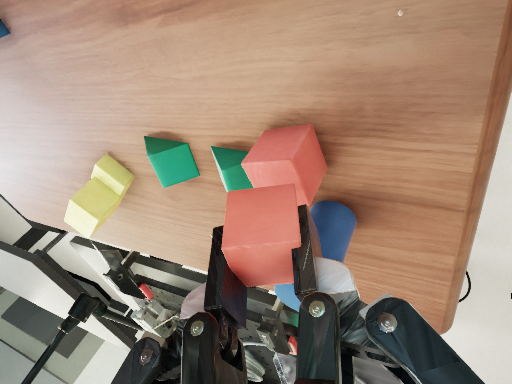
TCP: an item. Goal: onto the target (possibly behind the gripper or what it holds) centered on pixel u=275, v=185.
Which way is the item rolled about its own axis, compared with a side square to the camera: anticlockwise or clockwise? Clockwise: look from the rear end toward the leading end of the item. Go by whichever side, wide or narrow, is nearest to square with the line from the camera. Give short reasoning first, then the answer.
Across its leading end, its midline runs from (234, 212) to (298, 205)
Square to the camera, that would run from (233, 210) to (298, 208)
So it's rolled about 7° anticlockwise
Answer: anticlockwise

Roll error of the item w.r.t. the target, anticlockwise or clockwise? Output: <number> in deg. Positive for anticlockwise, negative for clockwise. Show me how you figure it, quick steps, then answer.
Across its leading end, its midline runs from (234, 212) to (298, 205)
Matched to the target, that would run from (237, 217) to (296, 199)
So it's rolled about 16° clockwise
Answer: -16

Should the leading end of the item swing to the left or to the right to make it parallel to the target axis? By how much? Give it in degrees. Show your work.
Leading end at (265, 209)
20 mm back along its center line: (266, 247)
If it were straight, that would be at (245, 244)
The difference has a component of 19.6 px to the right
At about 2.48 px/mm, that's 19.6 / 2.48 = 7.9 mm
Its rear end leans asin(7.9 / 20) = 23° that way, so its leading end points to the left
Answer: 23° right

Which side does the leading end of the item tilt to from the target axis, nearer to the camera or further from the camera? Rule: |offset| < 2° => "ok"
further

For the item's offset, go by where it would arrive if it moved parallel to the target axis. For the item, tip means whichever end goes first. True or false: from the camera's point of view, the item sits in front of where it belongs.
True

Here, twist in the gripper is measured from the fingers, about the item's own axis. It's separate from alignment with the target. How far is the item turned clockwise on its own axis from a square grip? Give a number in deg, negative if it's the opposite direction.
12

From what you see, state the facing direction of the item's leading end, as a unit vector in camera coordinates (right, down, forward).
[0.00, -0.73, 0.69]

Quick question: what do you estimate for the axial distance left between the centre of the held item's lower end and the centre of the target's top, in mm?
21.3

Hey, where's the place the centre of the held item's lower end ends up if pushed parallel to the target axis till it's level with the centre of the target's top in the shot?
(283, 177)
